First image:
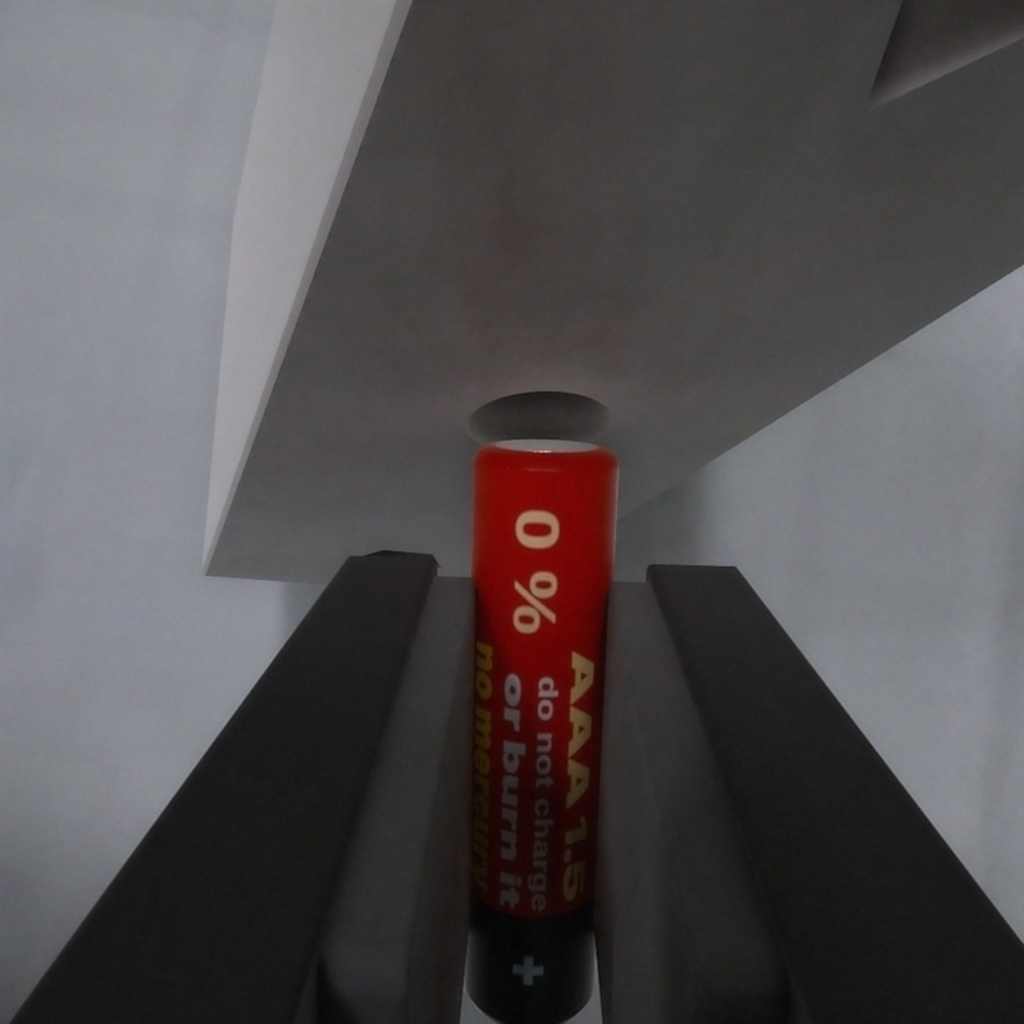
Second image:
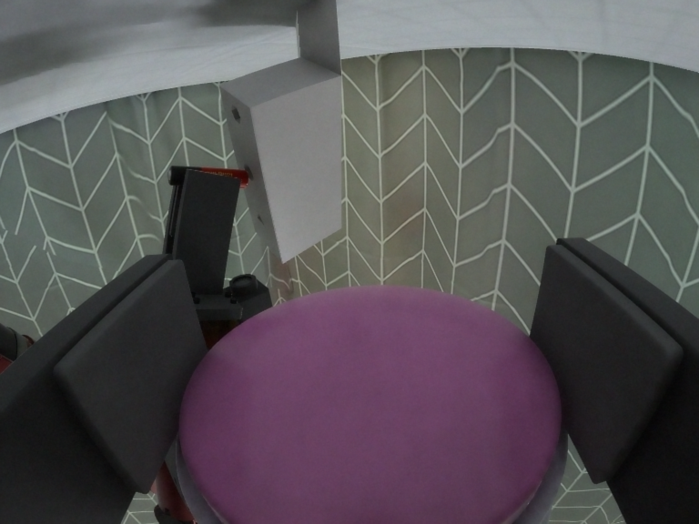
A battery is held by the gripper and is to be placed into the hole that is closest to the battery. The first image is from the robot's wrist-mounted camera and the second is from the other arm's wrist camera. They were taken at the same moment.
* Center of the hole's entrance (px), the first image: x=539, y=425
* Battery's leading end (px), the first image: x=546, y=444
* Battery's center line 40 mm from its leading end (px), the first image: x=530, y=950
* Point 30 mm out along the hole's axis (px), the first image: x=561, y=857
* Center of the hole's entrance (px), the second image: x=248, y=172
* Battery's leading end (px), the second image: x=245, y=179
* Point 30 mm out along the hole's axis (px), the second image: x=200, y=197
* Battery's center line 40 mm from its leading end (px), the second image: x=176, y=175
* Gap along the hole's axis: 2.9 mm
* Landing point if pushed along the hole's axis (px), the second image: x=250, y=177
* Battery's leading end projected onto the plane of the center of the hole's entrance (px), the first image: x=544, y=407

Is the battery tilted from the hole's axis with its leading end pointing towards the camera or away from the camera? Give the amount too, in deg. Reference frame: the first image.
Towards, 30 degrees

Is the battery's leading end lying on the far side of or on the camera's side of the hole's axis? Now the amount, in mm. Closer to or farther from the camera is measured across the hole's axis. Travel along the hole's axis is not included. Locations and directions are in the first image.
Camera's side, 2.9 mm

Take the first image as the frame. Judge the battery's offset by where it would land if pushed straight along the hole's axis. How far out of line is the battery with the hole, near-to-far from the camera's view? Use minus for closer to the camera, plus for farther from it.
-2.9 mm

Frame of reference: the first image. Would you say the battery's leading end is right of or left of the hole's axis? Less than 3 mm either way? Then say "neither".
neither

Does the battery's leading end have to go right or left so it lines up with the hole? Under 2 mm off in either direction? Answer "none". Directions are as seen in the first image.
none

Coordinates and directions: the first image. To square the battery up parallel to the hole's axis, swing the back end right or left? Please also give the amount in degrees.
Right, 5 degrees

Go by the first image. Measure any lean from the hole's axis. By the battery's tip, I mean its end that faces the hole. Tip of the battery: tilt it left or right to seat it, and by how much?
Left by 5°

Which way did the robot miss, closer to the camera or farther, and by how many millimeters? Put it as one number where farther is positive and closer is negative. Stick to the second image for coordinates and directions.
+1.1 mm

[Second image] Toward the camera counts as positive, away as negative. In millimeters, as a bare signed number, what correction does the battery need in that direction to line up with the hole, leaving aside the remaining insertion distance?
1.1
